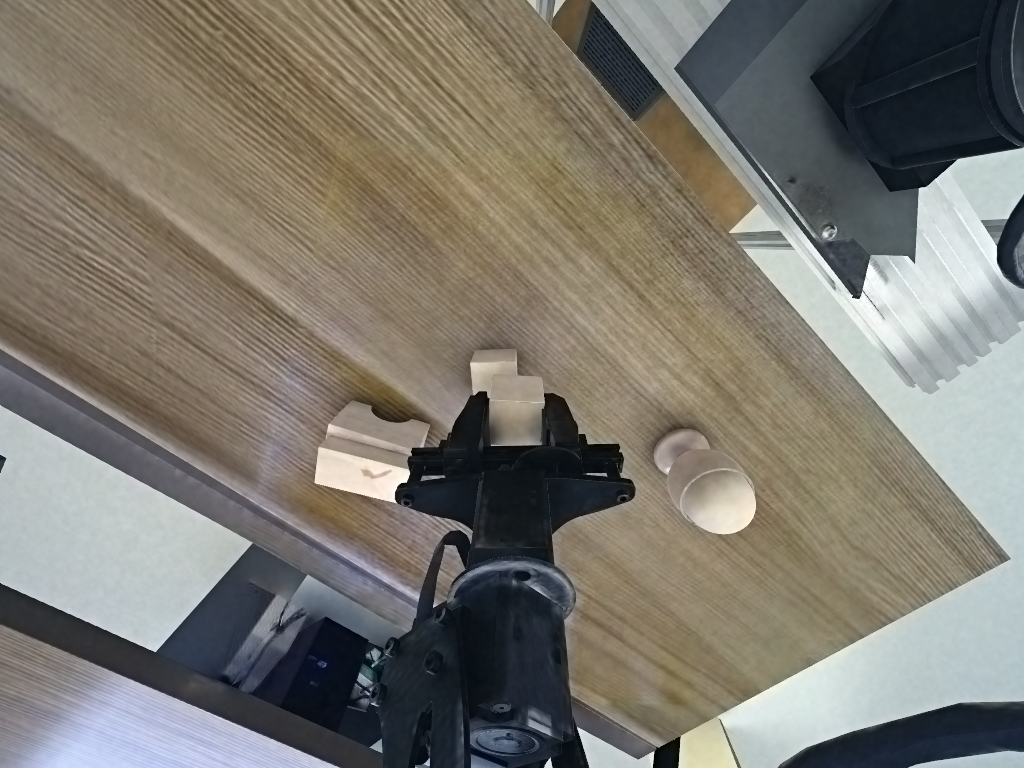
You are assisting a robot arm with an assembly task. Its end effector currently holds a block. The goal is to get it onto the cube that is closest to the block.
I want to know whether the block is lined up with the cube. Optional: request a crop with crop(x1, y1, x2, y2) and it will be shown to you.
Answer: crop(420, 300, 600, 480)
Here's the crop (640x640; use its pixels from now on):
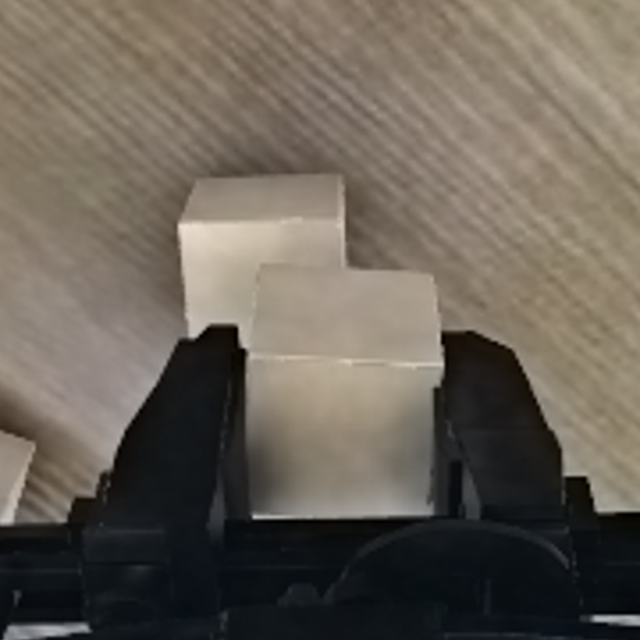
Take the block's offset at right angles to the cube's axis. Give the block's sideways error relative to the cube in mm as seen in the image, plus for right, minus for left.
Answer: +14.5 mm
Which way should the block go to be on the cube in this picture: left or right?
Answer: left
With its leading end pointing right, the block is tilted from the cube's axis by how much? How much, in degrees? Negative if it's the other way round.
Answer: -1
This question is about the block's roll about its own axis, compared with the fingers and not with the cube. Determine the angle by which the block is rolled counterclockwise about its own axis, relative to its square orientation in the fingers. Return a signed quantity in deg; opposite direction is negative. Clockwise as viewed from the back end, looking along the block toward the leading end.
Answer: -5
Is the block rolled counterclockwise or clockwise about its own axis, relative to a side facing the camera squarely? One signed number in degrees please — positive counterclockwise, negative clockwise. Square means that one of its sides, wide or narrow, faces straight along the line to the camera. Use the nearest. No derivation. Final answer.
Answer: -3
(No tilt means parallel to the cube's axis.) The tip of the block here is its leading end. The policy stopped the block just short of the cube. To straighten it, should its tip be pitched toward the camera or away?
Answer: Its tip should be pitched away from the camera.
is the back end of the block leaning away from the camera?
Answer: yes
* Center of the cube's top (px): [263, 296]
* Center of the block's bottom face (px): [341, 340]
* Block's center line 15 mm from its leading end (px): [340, 387]
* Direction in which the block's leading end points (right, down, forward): [0.02, -0.48, 0.88]
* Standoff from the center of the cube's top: 19.8 mm
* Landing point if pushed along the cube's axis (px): [342, 298]
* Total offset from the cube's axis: 14.5 mm
